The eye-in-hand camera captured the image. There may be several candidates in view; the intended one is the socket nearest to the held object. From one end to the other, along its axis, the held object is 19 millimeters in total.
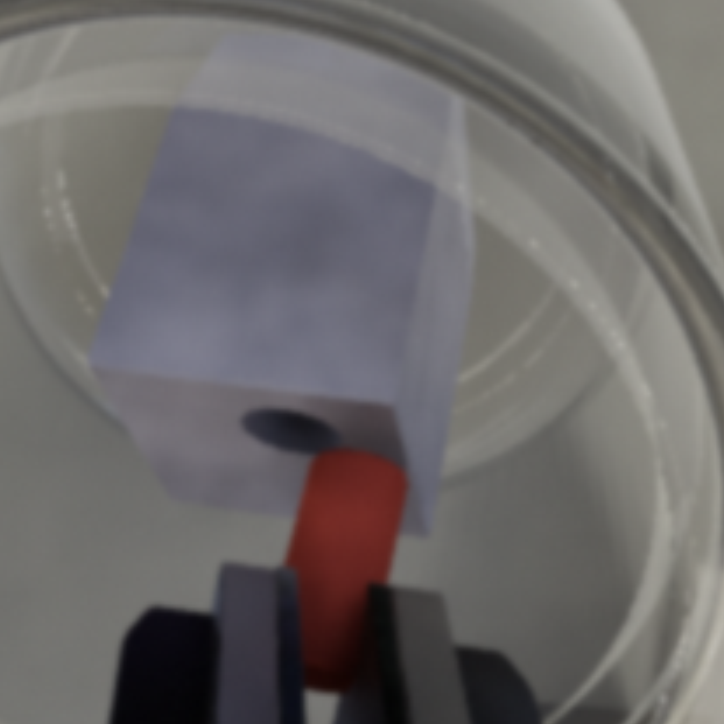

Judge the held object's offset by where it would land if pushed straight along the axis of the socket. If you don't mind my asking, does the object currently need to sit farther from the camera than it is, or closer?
farther

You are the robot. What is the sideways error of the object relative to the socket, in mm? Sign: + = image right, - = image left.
+7 mm

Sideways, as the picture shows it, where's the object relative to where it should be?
Too far right
